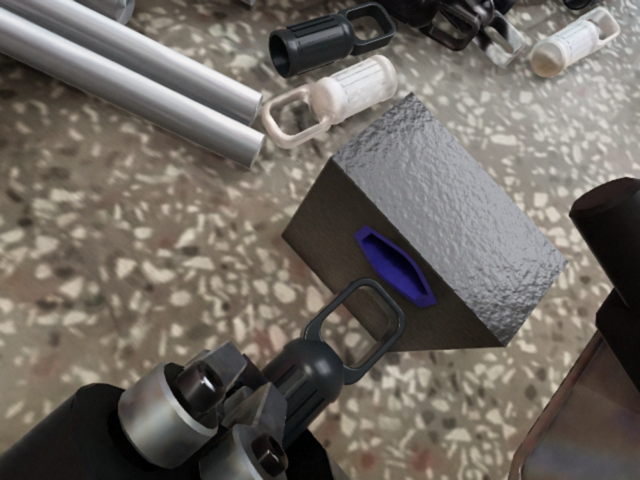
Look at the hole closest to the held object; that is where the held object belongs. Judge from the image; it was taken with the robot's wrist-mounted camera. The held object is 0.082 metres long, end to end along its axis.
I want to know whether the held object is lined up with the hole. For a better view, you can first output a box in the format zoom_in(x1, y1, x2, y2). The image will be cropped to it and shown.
zoom_in(250, 160, 500, 410)
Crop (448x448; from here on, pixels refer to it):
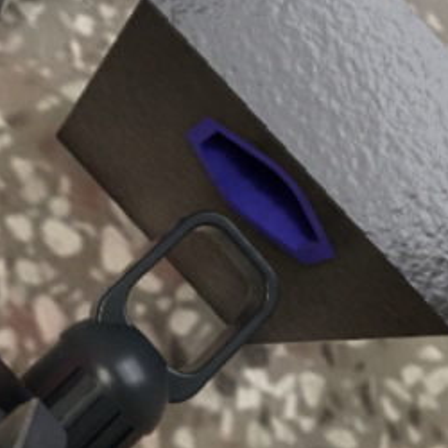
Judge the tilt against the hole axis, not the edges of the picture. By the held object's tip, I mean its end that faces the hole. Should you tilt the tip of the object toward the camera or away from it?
away
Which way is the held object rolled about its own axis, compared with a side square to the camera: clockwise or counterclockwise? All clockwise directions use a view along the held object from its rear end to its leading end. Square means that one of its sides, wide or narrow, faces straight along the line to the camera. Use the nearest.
clockwise
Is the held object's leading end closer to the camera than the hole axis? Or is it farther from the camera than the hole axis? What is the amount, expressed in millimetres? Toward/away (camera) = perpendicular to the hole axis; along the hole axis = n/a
farther, 11 mm
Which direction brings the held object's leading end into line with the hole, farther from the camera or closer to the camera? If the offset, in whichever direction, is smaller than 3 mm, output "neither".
closer
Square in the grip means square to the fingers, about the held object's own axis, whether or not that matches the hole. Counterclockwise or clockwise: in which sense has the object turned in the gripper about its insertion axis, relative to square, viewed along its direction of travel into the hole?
Counterclockwise
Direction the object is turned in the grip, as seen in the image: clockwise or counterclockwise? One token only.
counterclockwise
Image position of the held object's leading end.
(244, 245)
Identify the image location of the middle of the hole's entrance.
(258, 193)
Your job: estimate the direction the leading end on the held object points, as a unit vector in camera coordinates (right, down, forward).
[0.72, -0.62, 0.30]
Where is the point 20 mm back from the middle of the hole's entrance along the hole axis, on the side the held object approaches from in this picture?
(196, 255)
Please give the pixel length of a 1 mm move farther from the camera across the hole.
2.1
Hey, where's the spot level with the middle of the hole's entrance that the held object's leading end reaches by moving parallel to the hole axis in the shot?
(262, 225)
